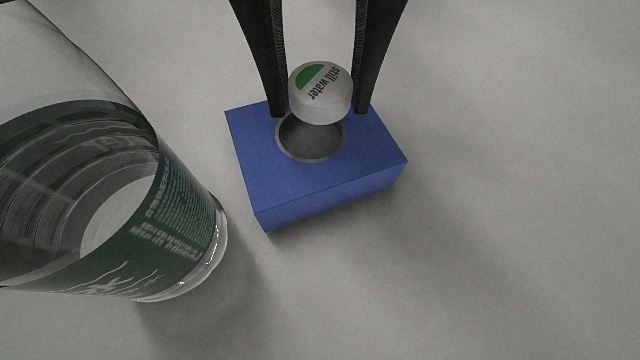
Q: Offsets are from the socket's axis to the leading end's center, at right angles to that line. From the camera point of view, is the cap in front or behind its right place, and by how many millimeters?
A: Behind, 3.4 mm
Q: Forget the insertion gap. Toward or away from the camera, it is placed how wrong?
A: Too far away from the camera
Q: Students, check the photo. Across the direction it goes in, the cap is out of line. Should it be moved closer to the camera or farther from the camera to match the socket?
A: Closer
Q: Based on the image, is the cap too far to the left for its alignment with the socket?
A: No
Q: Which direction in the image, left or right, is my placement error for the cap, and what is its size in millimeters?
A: Right, 4.6 mm
